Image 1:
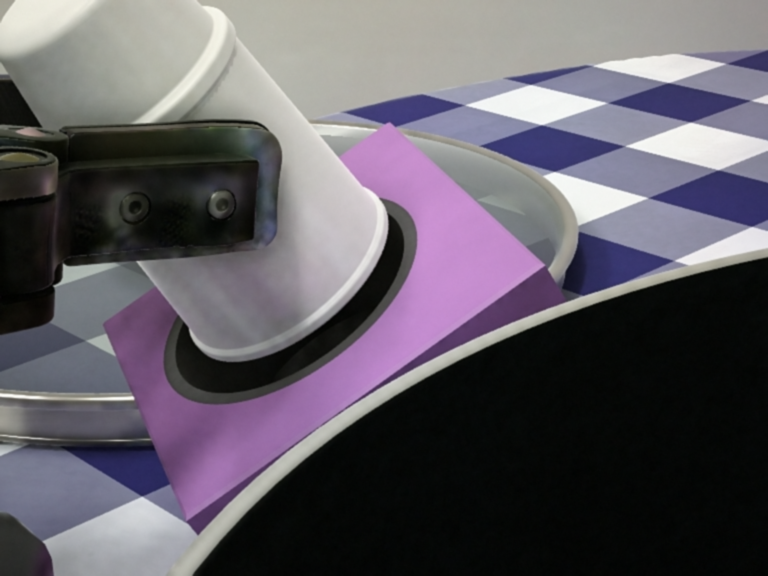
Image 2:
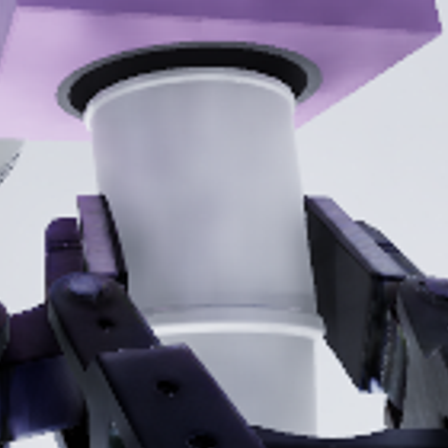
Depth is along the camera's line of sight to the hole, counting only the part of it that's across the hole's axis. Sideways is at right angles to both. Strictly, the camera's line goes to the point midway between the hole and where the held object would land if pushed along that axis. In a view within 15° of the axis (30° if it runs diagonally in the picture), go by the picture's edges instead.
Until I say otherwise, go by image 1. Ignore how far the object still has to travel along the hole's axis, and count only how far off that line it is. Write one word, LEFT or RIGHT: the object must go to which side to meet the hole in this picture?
LEFT

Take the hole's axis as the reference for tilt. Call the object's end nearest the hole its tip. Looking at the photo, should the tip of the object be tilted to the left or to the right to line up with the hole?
To the left.

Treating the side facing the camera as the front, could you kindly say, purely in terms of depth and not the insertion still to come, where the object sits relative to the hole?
Behind it

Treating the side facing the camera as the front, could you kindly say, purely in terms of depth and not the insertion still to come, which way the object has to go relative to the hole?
Toward the front

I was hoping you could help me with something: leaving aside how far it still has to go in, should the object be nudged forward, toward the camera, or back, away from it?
forward
